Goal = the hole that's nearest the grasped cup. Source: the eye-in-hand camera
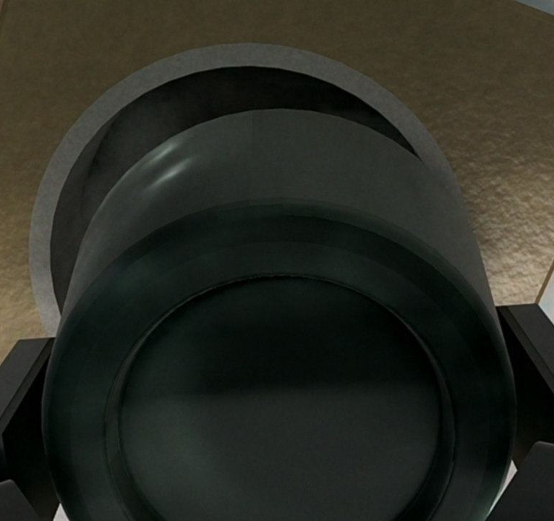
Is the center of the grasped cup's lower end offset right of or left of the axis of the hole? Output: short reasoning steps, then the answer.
Leading end at (281, 317), hole at (251, 268)
Gap along the axis ≈ 11.8 mm
Pushed straight in, it lands at (282, 296)
Its miss has a component of 32.8 px right
Scale that way ≈ 5.07 px/mm
Offset = 32.8 / 5.07 = 6.5 mm
Answer: Right

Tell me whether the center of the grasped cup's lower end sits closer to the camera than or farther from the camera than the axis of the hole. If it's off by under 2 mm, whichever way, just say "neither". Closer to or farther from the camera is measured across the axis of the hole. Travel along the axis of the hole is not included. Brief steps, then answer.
Leading end at (281, 317), hole at (251, 268)
Gap along the axis ≈ 11.8 mm
Pushed straight in, it lands at (282, 296)
Its miss has a component of 24.3 px farther from the camera
Scale that way ≈ 4.79 px/mm
Offset = 24.3 / 4.79 = 5.1 mm
Answer: Farther

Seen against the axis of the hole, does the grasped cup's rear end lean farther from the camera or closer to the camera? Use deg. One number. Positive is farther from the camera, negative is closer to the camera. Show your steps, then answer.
Leading end at (281, 317)
50 mm back along its center line: (281, 443)
If it were straight, that would be at (275, 452)
The difference has a component of 10.3 px closer to the camera
At about 6.61 px/mm, that's 10.3 / 6.61 = 1.6 mm
Its rear end leans asin(1.6 / 50) = 2° that way, so its leading end points farther from the camera
Answer: -2
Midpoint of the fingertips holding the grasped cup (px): (283, 373)
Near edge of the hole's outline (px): (269, 66)
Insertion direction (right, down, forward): [-0.02, -0.31, 0.95]
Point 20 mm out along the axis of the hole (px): (246, 304)
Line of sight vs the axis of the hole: 19°
